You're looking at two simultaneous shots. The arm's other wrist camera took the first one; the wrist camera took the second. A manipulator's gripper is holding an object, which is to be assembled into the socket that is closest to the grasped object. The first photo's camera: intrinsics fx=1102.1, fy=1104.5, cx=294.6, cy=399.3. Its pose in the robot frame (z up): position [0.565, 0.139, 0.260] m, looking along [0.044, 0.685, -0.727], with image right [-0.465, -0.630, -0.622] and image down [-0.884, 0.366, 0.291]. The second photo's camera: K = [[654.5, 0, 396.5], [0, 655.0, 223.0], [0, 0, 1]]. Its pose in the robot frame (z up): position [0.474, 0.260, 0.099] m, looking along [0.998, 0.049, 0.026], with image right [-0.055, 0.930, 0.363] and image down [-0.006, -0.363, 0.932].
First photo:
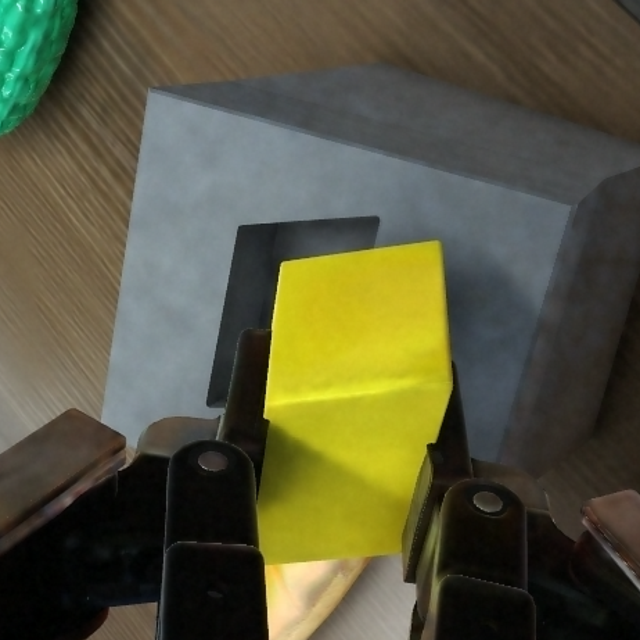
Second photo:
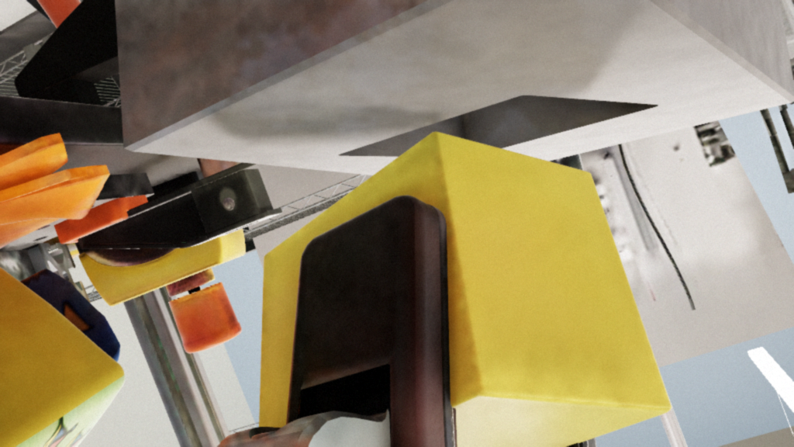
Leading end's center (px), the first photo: (343, 337)
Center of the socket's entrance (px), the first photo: (287, 317)
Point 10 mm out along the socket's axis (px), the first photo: (268, 328)
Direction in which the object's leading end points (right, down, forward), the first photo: [0.07, -0.67, 0.74]
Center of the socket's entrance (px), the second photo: (490, 131)
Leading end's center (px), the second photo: (420, 215)
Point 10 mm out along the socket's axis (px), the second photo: (497, 186)
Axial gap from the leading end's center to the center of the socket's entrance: 15 mm
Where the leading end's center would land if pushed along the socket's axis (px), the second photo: (410, 126)
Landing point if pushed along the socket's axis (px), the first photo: (367, 319)
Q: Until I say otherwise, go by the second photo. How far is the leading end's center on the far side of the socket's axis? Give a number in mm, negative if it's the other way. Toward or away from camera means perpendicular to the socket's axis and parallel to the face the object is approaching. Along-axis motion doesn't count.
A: -11
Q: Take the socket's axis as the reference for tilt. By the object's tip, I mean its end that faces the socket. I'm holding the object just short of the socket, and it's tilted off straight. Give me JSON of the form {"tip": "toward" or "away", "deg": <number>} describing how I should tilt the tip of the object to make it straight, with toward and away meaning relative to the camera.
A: {"tip": "toward", "deg": 29}
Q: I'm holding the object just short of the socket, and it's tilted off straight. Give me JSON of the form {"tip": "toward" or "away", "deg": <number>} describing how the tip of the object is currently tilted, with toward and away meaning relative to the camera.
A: {"tip": "away", "deg": 29}
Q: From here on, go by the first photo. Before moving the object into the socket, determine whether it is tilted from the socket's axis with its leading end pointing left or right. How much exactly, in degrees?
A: 16° left
